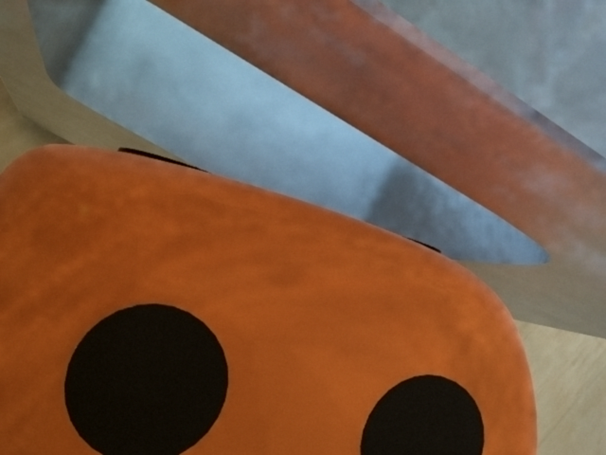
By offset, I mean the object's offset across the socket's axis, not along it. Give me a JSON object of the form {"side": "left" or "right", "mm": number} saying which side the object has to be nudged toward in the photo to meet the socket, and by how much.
{"side": "left", "mm": 5.5}
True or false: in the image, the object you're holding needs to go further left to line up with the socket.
True
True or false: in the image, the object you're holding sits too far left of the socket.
False
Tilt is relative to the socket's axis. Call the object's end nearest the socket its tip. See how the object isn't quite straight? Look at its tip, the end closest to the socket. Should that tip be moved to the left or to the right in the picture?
Right
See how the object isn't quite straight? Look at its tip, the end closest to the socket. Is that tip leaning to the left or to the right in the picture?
Left
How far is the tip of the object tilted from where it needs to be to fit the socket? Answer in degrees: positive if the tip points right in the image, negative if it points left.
-10°
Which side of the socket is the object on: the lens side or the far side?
the lens side
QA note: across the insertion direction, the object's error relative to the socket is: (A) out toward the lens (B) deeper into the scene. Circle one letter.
A
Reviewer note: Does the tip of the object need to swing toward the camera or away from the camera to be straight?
The tip needs to swing 4° away from the camera.
